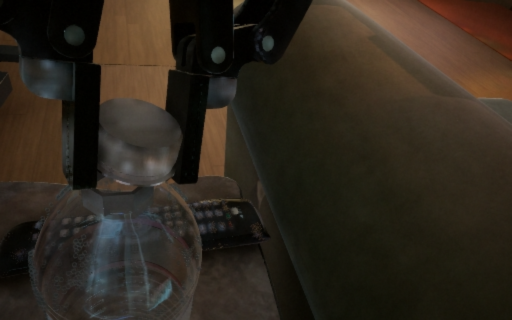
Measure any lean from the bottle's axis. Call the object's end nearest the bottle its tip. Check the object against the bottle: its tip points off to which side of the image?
Left
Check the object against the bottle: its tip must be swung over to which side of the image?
Right
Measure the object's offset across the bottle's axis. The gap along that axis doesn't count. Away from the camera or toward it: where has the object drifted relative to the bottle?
Away from it
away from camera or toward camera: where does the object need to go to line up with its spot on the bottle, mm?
toward camera, 0.9 mm
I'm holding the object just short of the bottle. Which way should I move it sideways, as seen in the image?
Left.
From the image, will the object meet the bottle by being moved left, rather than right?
Yes
